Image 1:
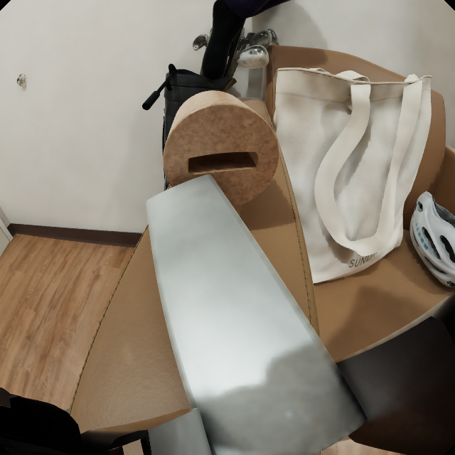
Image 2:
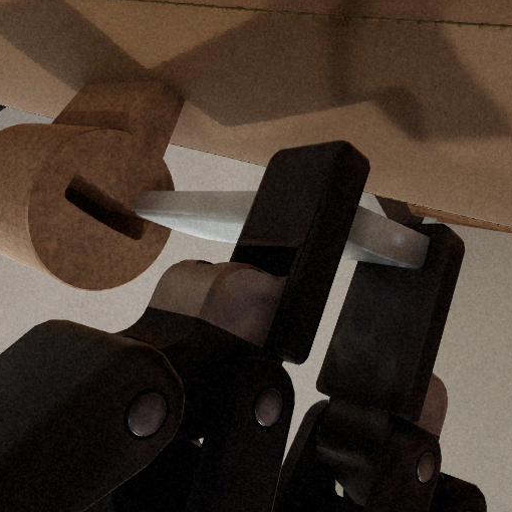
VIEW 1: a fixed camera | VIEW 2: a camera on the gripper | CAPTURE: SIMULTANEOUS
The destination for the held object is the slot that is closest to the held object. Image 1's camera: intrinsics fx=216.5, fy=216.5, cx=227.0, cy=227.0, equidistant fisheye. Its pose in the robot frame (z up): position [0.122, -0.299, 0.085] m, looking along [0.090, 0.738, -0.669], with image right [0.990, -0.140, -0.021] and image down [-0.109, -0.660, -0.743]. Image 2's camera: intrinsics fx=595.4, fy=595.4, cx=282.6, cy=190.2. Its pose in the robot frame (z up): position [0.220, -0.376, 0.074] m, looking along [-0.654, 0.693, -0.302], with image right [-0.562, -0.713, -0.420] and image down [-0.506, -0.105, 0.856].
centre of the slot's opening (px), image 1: x=222, y=162
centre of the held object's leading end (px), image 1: x=179, y=192
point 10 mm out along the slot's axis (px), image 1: x=226, y=173
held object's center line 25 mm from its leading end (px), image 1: x=194, y=231
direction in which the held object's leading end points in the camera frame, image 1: [-0.35, -0.61, 0.71]
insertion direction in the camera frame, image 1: [-0.14, -0.66, 0.74]
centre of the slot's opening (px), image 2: x=108, y=210
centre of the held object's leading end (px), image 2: x=176, y=217
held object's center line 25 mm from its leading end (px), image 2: x=214, y=221
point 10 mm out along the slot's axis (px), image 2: x=126, y=214
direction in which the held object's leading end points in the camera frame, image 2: [-0.57, 0.00, 0.82]
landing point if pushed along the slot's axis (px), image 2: x=166, y=215
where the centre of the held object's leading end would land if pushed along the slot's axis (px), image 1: x=180, y=184

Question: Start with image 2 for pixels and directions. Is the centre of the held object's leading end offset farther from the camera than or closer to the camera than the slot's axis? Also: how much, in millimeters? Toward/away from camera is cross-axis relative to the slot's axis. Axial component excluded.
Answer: 20.1 mm farther

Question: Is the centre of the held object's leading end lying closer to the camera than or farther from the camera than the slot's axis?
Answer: farther

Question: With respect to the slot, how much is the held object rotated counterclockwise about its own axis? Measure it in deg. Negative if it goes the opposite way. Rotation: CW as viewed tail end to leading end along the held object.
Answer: 10

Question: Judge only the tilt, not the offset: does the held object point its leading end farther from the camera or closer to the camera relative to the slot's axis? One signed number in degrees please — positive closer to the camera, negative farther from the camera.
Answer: -12

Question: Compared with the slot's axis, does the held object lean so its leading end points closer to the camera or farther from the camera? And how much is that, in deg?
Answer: 12° farther

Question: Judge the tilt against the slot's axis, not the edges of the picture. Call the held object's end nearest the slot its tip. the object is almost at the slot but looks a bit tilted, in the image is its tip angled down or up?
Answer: its tip is angled down.

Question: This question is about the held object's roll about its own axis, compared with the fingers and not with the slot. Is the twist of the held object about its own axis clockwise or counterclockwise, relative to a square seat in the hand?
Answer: counterclockwise

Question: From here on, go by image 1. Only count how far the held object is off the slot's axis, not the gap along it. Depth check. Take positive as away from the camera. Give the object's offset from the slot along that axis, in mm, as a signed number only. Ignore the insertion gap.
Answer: +8.7
